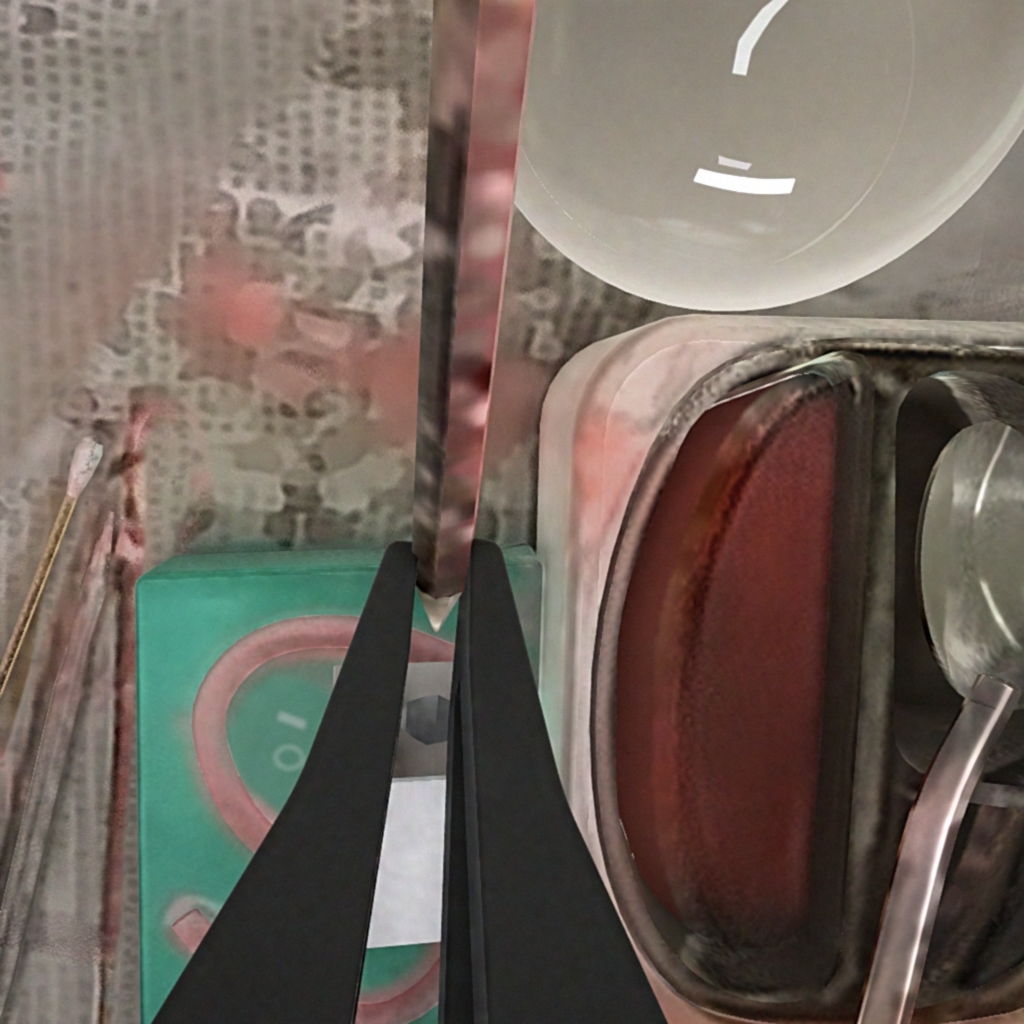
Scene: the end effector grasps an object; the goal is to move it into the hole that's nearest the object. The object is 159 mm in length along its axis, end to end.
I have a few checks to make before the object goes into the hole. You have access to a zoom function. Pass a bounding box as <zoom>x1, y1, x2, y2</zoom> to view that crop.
<zoom>220, 400, 570, 750</zoom>
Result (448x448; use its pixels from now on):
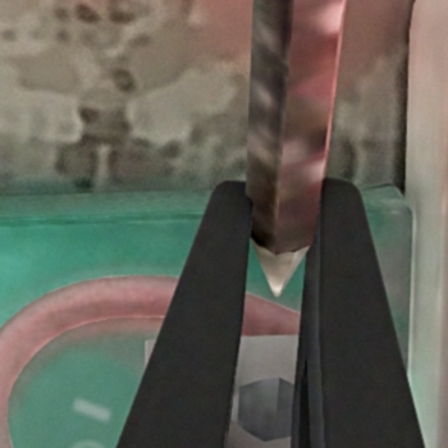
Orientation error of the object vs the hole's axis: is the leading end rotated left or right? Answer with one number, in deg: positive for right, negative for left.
0
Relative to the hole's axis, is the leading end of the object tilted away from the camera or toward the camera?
away
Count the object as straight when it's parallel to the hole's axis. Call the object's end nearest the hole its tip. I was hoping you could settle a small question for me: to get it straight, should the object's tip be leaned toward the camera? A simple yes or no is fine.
Yes
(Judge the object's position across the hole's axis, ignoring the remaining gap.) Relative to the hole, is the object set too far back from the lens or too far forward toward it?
Too far back from the lens, 2.5 mm.
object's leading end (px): (277, 293)
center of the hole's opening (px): (272, 408)
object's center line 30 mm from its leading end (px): (293, 88)
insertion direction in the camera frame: [-0.11, 0.81, 0.57]
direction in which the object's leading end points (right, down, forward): [-0.11, 0.65, 0.75]
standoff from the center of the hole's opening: 14.2 mm
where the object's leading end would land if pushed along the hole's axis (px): (268, 390)
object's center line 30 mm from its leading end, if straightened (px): (298, 36)
